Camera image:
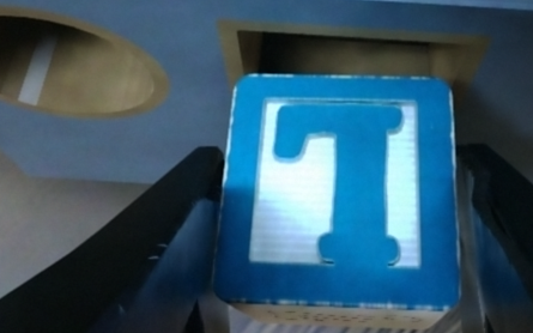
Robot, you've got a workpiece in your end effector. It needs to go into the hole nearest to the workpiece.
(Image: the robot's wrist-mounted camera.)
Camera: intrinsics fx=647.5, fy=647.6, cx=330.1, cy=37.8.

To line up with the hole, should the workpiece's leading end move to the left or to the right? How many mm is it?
0.1 mm right
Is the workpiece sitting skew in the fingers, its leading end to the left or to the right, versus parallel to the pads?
right
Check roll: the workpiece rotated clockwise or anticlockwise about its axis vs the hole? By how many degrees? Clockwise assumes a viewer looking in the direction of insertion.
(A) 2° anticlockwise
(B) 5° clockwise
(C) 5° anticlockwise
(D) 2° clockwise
C
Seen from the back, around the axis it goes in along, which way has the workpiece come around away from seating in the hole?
Counterclockwise
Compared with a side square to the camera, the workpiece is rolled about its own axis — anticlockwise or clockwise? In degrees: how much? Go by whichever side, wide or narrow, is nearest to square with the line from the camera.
2° anticlockwise
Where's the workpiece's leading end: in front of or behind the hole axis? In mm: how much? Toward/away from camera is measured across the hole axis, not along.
4.1 mm behind
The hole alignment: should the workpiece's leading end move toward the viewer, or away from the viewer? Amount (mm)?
4.1 mm toward
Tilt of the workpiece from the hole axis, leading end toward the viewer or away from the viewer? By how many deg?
3° toward
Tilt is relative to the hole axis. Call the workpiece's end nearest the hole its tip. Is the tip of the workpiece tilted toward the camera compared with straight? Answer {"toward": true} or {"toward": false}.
{"toward": true}
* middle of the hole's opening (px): (346, 89)
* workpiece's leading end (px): (345, 113)
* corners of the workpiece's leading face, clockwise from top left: (237, 72), (449, 75), (430, 145), (265, 141)
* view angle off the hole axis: 63°
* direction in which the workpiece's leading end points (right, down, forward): [0.04, -0.88, 0.47]
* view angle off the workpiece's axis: 69°
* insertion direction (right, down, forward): [0.05, -0.85, 0.52]
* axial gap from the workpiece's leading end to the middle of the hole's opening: 2.2 mm
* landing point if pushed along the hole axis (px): (345, 100)
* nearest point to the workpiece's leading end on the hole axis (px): (346, 101)
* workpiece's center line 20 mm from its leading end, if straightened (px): (339, 239)
